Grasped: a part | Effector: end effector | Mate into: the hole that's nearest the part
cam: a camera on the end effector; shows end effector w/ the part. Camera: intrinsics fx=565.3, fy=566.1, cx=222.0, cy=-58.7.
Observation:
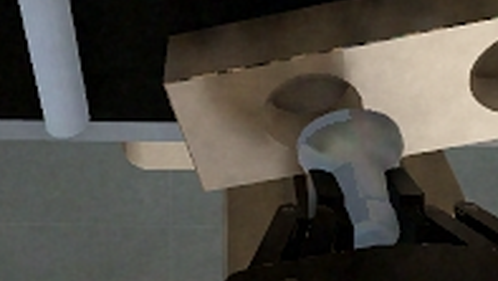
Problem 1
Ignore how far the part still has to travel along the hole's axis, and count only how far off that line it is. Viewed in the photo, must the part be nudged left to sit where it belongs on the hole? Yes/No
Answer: Yes
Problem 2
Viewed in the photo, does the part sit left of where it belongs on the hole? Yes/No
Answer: No
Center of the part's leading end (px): [348, 142]
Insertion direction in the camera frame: [-0.01, -0.44, 0.90]
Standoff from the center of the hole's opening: 17 mm
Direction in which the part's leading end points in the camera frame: [-0.02, -0.57, 0.82]
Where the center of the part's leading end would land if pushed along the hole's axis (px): [339, 107]
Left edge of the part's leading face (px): [297, 151]
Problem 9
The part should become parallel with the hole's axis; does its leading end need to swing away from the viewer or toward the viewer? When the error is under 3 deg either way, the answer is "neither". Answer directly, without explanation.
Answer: Away
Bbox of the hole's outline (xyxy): [262, 73, 363, 150]
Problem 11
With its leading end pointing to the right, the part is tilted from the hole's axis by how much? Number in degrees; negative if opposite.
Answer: 2
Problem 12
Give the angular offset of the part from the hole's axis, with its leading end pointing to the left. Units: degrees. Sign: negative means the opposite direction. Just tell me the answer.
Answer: -2
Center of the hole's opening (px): [312, 113]
